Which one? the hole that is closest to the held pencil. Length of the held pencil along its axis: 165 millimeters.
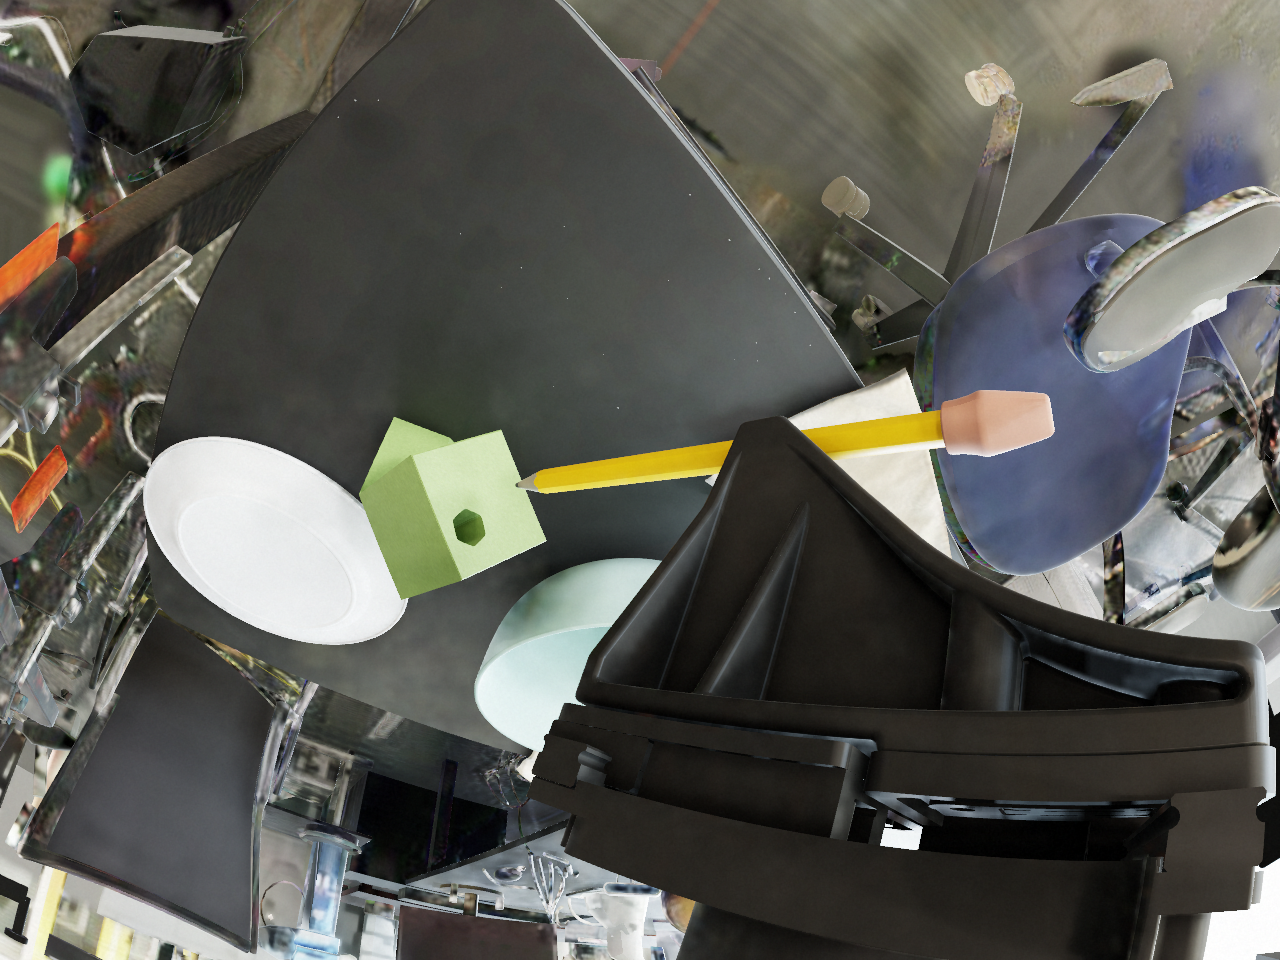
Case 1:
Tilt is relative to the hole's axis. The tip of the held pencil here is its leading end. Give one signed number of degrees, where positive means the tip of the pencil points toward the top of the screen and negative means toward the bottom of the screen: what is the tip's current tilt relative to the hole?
11.2
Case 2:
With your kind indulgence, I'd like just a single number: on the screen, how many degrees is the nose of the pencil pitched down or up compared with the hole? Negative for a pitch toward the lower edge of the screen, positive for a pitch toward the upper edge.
+11.2°
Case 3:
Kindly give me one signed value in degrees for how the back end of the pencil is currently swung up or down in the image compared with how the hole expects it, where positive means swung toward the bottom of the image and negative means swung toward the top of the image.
+11.2°
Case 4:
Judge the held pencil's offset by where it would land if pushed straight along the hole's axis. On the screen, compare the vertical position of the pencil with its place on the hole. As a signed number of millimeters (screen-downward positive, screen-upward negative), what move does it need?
+6.2 mm
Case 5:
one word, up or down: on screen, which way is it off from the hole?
up
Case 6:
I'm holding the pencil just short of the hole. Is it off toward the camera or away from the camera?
It's off away from the camera.
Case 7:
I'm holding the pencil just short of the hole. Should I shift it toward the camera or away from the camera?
I should shift it toward the camera.
